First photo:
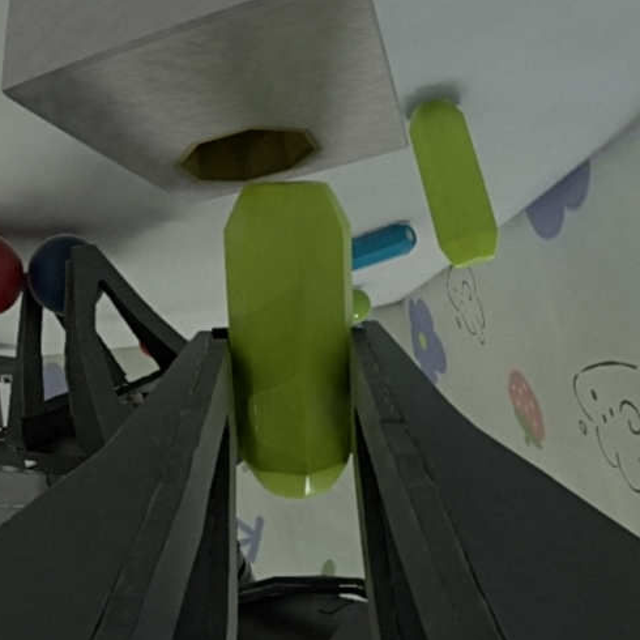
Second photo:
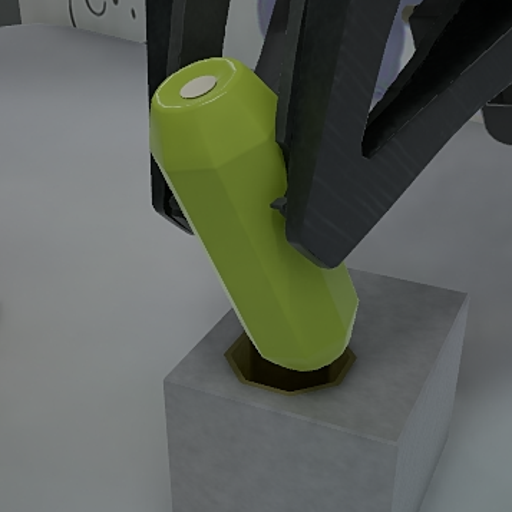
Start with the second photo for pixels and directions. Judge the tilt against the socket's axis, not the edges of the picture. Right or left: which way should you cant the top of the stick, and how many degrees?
Right, 19 degrees
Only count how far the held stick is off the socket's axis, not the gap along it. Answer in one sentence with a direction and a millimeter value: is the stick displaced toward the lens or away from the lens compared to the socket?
It is displaced 3.3 mm toward the lens.
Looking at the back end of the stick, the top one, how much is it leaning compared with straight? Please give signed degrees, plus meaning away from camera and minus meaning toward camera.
-13°
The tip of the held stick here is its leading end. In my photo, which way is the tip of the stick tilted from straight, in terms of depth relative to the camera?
Away from the camera
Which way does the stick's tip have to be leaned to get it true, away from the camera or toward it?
Toward
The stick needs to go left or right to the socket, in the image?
Left
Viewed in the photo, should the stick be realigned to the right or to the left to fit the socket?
Left
